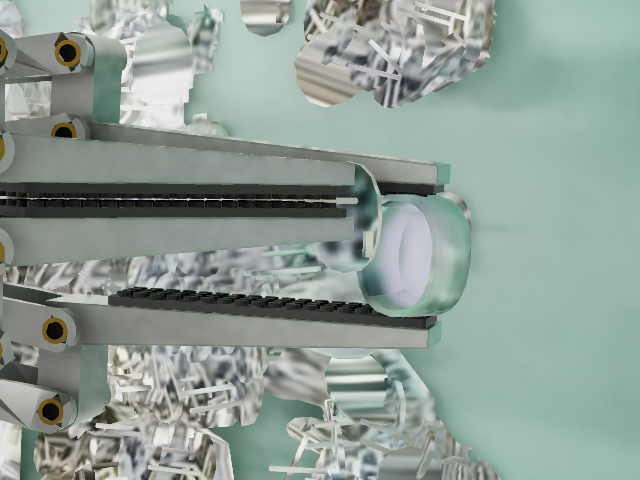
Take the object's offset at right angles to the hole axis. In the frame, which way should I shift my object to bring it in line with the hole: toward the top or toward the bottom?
bottom

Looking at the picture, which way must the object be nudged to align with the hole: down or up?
Down

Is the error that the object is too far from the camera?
Yes

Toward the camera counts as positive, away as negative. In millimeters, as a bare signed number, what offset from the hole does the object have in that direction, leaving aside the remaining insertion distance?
-2.6

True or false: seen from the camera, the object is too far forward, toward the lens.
False
